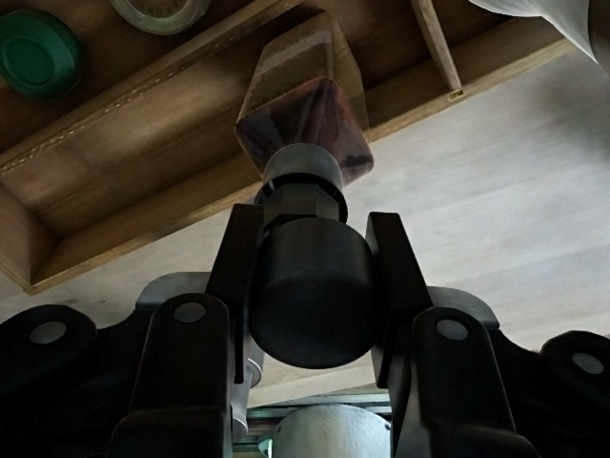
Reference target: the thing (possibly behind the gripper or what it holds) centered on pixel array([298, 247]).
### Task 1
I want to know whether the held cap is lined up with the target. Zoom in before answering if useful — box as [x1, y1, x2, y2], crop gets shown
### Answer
[190, 150, 460, 420]
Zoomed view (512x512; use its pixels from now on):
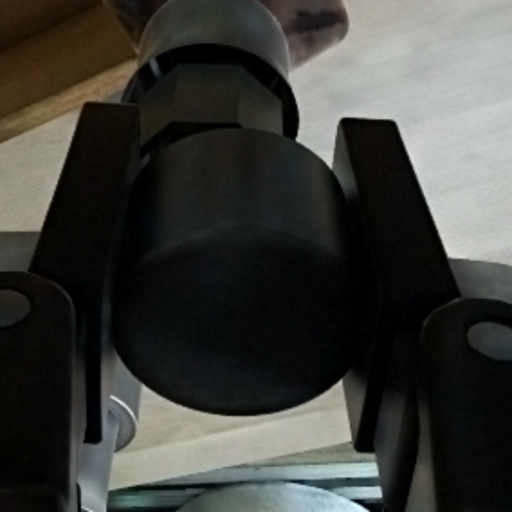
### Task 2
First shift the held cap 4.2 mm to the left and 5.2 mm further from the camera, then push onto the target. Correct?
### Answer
No. Tilt the held cap's rear end 2° further from the camera, pivoting on its leading end. Then make that move, and guide it straight on.
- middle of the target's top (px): (205, 185)
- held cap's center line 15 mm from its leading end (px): (236, 311)
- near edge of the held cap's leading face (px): (243, 127)
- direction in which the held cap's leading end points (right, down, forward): [0.02, -0.57, 0.82]
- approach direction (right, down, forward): [0.04, -0.60, 0.80]
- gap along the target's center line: 12.8 mm
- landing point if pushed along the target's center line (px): (239, 156)
